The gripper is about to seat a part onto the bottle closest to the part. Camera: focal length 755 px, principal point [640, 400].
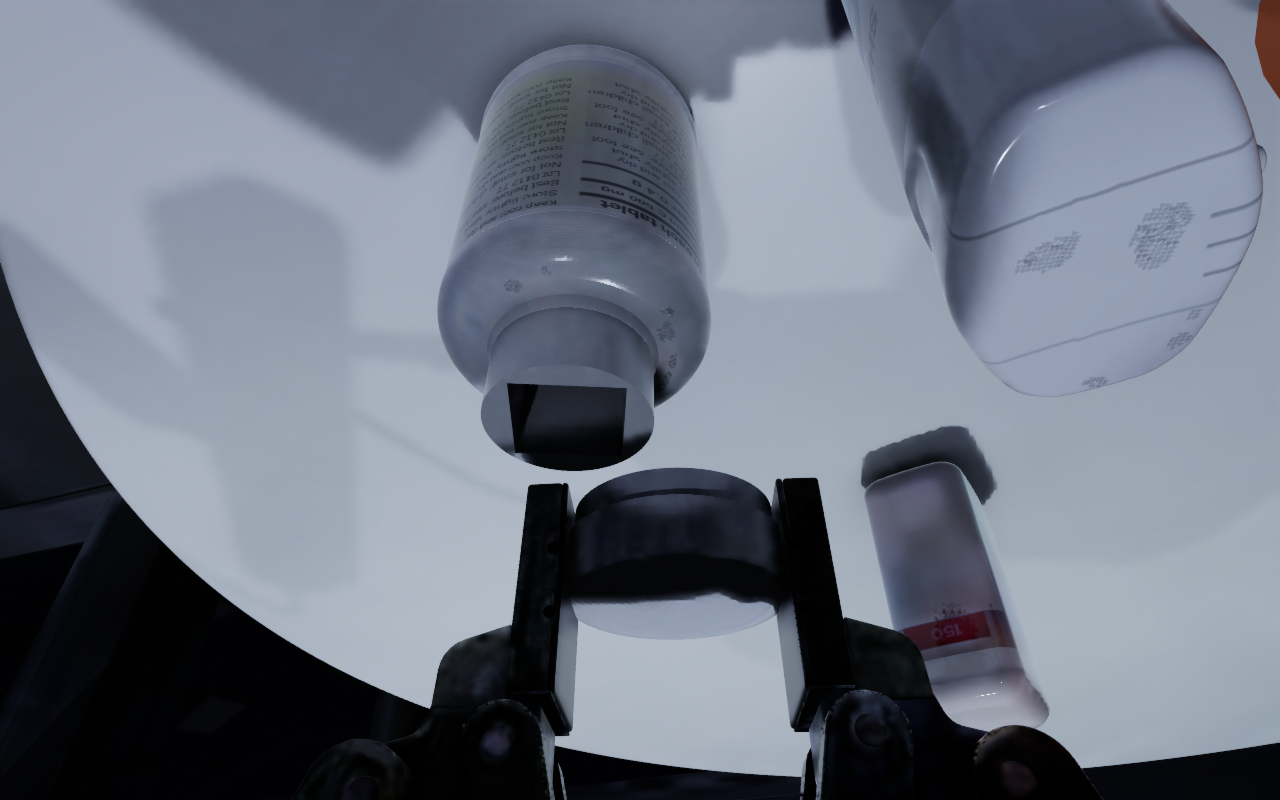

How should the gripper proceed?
Tilt the part's tail end 3° towards the camera, pivoting on its leading end. Shift the part 20.0 mm left and 11.4 mm towards the camera. Then slide it straight on.
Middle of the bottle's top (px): [568, 422]
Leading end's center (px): [673, 518]
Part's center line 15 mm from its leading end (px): [675, 594]
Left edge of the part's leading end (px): [575, 517]
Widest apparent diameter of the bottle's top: 173 px
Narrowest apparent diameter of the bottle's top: 105 px
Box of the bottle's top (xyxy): [481, 364, 654, 471]
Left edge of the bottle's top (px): [480, 420]
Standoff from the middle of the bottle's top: 13.3 mm
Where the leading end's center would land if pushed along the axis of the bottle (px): [671, 459]
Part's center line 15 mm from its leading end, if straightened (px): [675, 592]
